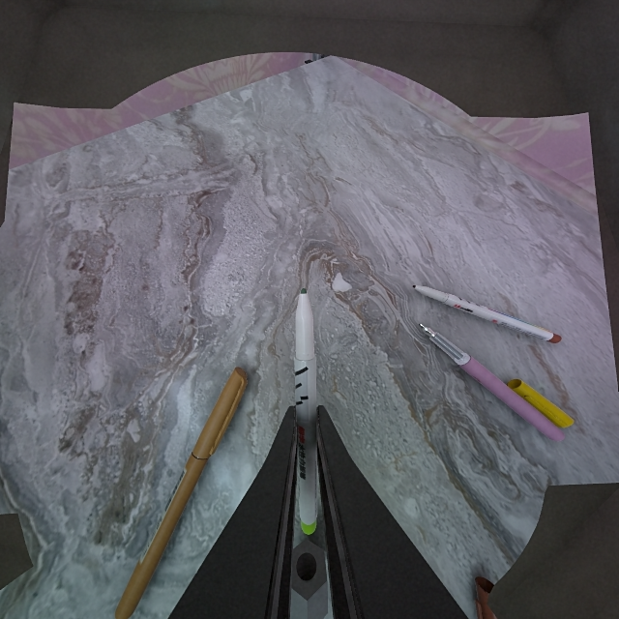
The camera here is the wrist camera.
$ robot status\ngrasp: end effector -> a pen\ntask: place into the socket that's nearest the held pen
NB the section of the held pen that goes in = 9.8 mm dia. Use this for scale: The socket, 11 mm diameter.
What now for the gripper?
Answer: Swing the pen's tail end 12.3 degrees farther from the camera, pivoting on its leading end. Move the pen 1.5 mm left and 2.7 mm closer to the camera. Then push it straight in.
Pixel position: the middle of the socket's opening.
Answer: (306, 565)
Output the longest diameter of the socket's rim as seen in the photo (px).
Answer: 28 px
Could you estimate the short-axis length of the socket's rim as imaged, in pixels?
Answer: 20 px
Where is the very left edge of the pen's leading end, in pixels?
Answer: (301, 524)
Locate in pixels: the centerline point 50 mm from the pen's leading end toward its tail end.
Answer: (307, 447)
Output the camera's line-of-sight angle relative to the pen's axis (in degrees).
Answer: 30.2 degrees
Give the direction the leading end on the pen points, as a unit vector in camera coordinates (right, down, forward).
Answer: [0.02, 0.99, 0.17]
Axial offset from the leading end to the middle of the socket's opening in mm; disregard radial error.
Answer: 18.3 mm
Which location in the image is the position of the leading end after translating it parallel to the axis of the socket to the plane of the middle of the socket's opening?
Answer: (309, 559)
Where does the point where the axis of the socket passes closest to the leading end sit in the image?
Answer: (306, 530)
